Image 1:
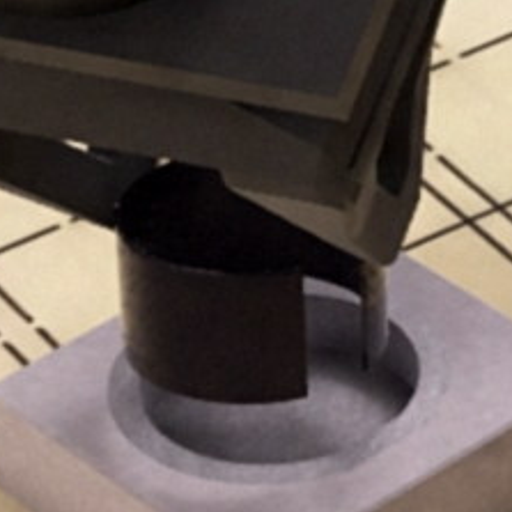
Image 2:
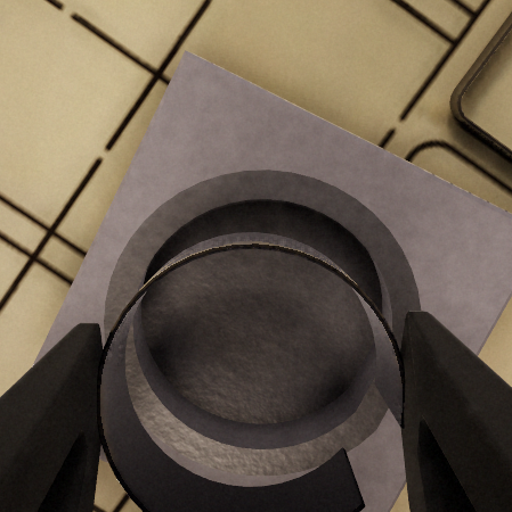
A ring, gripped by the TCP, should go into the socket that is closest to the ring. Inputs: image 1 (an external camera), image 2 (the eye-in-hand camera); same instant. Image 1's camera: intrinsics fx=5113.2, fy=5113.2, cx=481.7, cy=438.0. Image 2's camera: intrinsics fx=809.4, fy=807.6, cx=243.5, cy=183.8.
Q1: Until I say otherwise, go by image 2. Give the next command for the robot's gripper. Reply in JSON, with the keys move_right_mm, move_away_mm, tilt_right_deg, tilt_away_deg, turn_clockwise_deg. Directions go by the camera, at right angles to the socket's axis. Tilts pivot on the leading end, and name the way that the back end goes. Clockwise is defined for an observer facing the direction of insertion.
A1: {"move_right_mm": 2.2, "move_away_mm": -2.7, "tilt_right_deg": 0, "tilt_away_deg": 7, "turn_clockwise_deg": 0}
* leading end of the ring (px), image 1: (255, 336)
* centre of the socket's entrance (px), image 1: (279, 377)
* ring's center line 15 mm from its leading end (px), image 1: (251, 256)
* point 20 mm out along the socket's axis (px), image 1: (268, 279)
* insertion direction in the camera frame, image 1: [0.06, 0.79, 0.61]
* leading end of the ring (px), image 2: (250, 361)
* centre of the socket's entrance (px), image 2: (262, 327)
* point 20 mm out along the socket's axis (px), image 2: (264, 367)
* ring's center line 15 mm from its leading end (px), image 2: (251, 385)
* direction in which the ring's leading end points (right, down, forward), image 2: [0.00, -0.01, 1.00]
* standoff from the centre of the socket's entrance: 10 mm
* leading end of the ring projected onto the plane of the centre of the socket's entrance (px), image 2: (250, 342)
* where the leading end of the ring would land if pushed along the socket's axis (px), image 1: (260, 385)
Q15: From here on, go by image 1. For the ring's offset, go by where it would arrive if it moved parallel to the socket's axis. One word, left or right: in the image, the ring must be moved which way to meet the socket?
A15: right
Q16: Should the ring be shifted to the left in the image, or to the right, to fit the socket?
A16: It should be shifted to the right.
